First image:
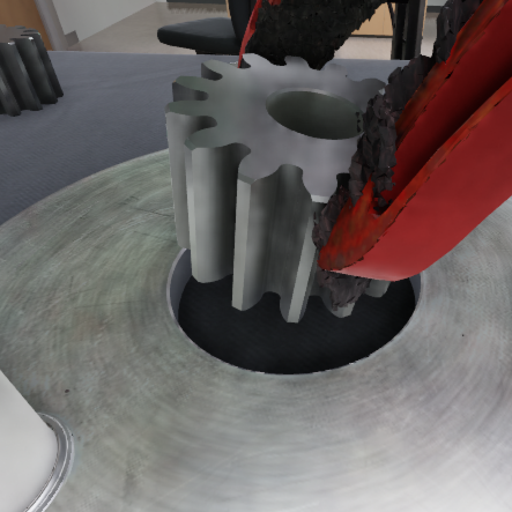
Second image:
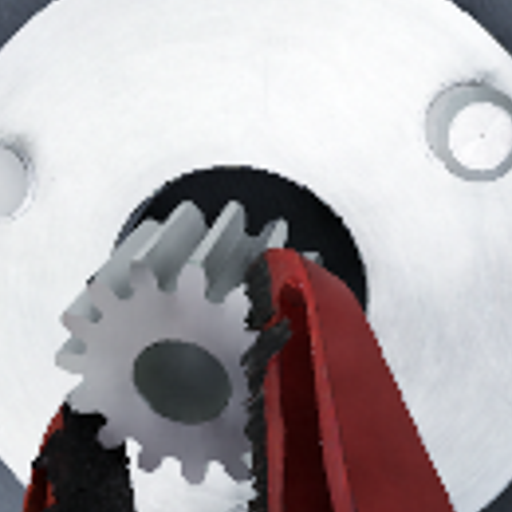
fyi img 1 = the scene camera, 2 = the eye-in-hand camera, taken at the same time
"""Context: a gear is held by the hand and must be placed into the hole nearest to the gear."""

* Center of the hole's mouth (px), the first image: (299, 265)
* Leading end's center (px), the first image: (295, 230)
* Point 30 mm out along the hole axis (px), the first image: (293, 127)
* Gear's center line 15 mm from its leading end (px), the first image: (307, 166)
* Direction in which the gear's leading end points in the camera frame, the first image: [-0.22, 0.71, 0.67]
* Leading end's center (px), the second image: (222, 308)
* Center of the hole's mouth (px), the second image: (233, 297)
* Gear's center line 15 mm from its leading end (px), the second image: (199, 350)
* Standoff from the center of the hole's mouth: 9 mm
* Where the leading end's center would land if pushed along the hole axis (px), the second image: (232, 295)
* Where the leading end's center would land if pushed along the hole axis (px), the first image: (297, 265)

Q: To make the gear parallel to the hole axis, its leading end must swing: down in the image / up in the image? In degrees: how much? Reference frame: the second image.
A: 11° down

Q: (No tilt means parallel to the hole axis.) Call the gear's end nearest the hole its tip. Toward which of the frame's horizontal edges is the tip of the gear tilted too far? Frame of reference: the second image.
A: Toward the top edge

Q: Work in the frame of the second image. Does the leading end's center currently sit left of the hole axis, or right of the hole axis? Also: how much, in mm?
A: 0 mm

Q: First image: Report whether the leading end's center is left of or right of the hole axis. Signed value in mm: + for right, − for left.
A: 0
